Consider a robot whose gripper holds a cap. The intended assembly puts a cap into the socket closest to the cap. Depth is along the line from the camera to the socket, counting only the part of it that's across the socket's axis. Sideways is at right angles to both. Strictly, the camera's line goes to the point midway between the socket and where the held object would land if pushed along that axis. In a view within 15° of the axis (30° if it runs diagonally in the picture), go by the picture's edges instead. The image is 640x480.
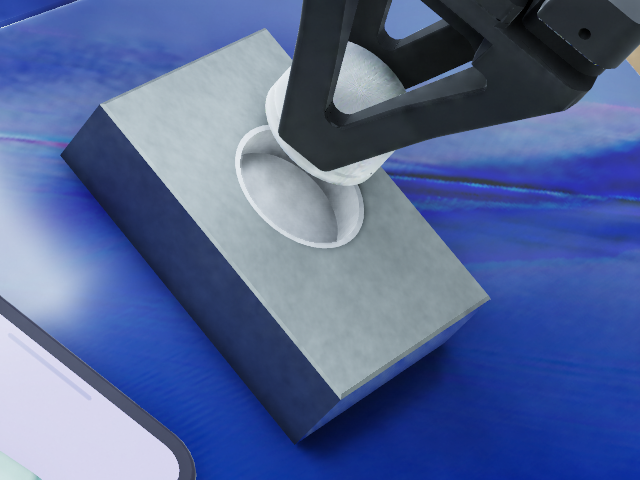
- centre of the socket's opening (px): (300, 185)
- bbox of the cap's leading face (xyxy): [265, 76, 377, 185]
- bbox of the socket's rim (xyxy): [240, 129, 358, 243]
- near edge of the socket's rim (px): (269, 219)
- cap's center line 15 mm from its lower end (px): (357, 92)
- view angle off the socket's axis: 49.4 degrees
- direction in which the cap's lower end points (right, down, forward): [-0.54, 0.55, 0.64]
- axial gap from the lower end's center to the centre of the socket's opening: 5 mm
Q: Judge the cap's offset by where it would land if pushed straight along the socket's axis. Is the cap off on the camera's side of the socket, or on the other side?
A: the other side
